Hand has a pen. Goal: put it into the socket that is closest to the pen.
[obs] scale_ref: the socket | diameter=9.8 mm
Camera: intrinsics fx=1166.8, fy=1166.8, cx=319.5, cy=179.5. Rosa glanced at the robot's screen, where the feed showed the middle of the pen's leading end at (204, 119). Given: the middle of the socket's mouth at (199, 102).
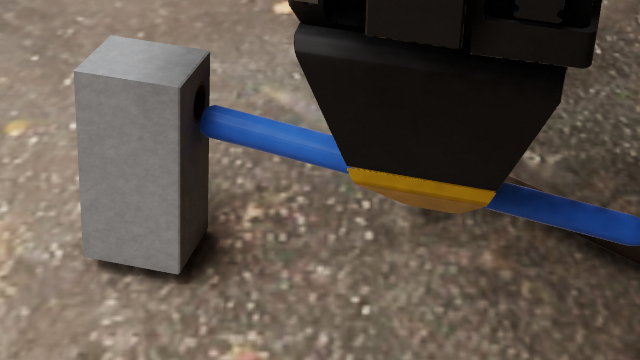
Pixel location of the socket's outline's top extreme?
(202, 84)
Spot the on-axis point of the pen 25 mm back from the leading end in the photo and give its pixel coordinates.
(291, 141)
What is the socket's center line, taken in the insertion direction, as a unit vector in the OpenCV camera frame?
[-0.97, -0.16, 0.17]
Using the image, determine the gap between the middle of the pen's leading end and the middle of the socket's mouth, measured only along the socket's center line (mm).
1.3 mm
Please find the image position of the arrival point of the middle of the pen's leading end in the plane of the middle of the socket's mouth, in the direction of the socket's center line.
(199, 118)
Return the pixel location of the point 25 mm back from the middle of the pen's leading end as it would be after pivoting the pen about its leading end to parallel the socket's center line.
(292, 133)
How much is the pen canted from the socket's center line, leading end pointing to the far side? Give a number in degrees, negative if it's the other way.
-3
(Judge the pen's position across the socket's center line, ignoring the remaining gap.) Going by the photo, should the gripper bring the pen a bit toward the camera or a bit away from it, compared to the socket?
A bit toward the camera, 2.5 mm.
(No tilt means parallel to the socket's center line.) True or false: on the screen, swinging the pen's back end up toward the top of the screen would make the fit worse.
False
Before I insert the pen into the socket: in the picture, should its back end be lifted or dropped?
Lifted
